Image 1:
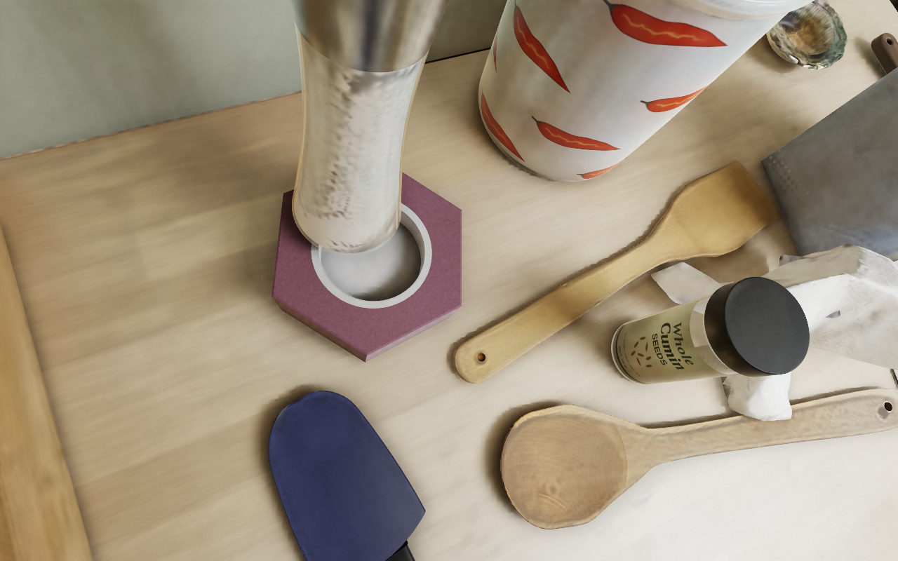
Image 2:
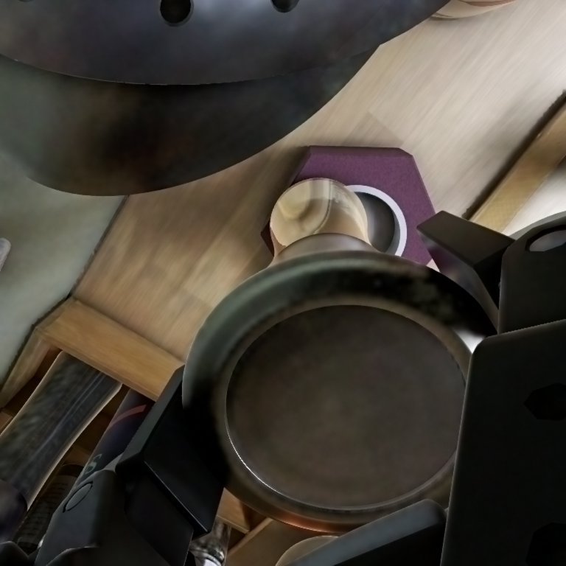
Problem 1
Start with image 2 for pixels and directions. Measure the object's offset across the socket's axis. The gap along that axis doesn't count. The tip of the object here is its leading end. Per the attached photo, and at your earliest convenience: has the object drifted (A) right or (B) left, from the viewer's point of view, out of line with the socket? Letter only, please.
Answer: B
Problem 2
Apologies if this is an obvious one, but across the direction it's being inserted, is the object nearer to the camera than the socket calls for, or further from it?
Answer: nearer
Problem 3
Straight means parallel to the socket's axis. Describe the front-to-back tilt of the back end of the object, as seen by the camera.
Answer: Leaning toward the camera
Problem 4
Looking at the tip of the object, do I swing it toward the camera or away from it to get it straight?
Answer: Toward
